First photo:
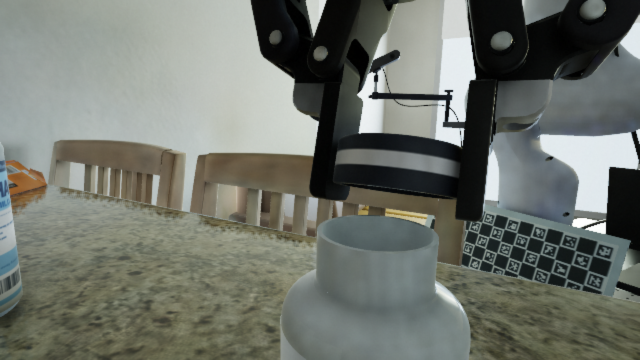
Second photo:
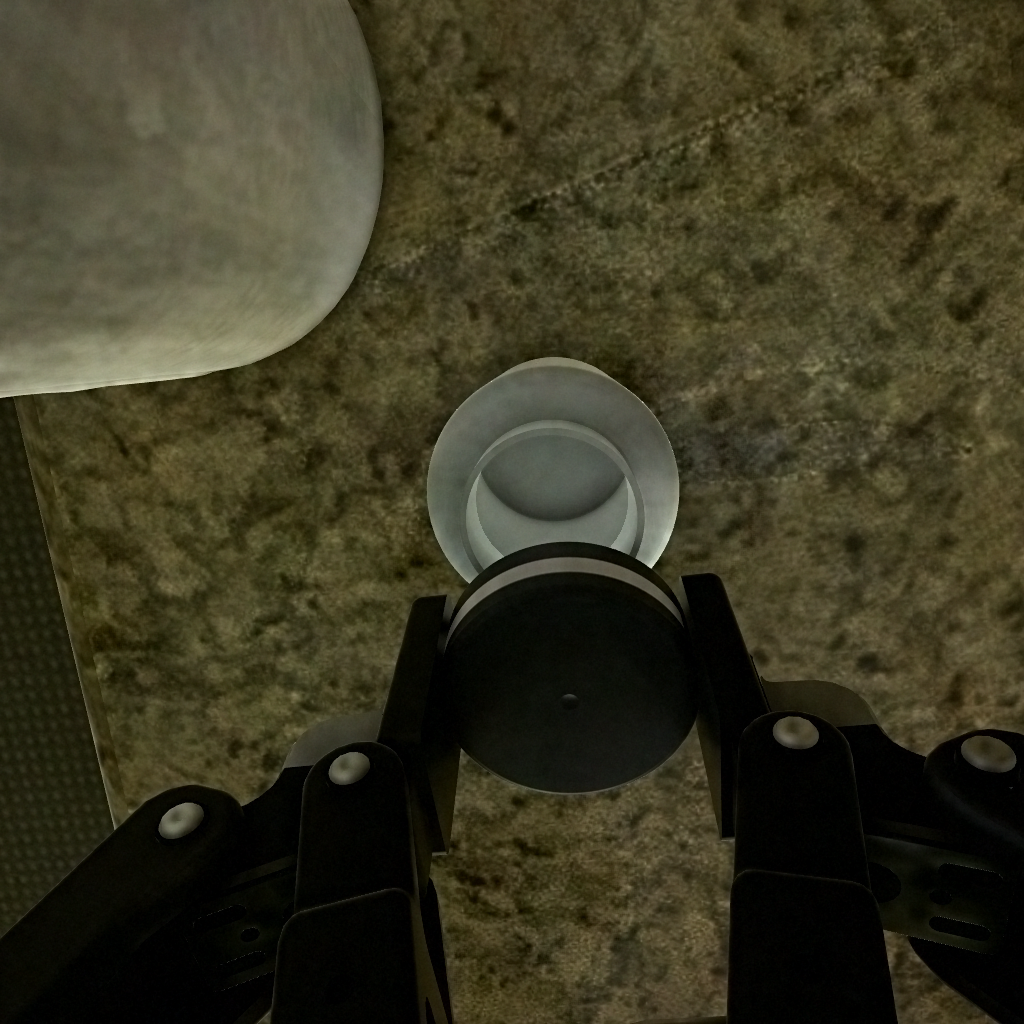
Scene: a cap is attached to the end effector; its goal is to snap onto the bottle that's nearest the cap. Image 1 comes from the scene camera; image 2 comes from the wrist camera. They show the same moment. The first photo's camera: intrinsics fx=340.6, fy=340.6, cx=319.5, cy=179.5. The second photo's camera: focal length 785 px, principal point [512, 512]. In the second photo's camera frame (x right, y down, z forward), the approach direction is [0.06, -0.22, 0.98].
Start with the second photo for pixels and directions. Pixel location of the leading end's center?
[567, 644]
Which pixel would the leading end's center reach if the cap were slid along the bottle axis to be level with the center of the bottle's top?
[566, 629]
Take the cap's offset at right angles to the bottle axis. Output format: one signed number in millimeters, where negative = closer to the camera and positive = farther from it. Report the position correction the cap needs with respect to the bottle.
-20
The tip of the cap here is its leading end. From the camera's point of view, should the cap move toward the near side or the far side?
Toward the near side.
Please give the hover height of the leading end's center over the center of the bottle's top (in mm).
7 mm
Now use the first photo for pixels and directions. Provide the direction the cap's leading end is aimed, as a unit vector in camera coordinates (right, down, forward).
[-0.14, 0.99, -0.04]
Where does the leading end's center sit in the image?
[395, 191]
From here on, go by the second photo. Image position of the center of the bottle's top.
[551, 520]
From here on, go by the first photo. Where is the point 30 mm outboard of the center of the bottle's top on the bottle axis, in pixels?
[382, 116]
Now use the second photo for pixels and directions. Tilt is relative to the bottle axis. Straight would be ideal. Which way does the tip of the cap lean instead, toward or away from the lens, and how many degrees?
Toward the lens, 14°
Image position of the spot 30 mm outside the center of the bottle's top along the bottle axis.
[549, 571]
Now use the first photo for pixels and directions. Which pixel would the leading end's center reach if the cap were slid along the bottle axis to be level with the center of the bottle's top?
[393, 213]
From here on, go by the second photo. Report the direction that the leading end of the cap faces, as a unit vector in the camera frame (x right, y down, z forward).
[0.04, -0.44, 0.90]
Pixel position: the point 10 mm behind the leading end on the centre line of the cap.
[568, 683]
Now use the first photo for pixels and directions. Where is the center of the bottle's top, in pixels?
[376, 230]
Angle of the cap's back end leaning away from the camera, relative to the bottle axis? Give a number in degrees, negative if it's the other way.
13
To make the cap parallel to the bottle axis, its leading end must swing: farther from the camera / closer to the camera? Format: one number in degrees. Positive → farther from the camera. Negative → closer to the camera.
13
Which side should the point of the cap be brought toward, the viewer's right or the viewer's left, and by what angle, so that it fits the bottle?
The viewer's right, 4°
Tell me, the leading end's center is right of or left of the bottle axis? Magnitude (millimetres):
Right, 5 mm
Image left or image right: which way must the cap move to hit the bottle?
Image left
